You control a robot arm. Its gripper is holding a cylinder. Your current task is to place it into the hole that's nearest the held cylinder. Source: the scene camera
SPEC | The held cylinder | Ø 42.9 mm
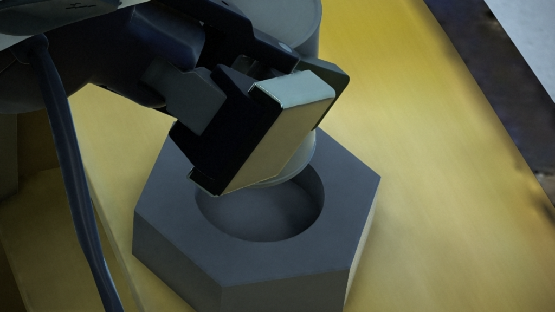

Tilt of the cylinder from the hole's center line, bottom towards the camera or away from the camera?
Away

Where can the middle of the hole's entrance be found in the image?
[259, 191]

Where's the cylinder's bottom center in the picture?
[251, 139]

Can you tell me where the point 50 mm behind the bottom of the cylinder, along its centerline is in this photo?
[252, 33]

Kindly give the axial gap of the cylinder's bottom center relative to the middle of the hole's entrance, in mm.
26.4 mm

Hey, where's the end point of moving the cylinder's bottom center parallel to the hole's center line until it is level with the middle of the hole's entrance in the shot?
[245, 191]

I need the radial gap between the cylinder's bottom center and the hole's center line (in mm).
4.7 mm
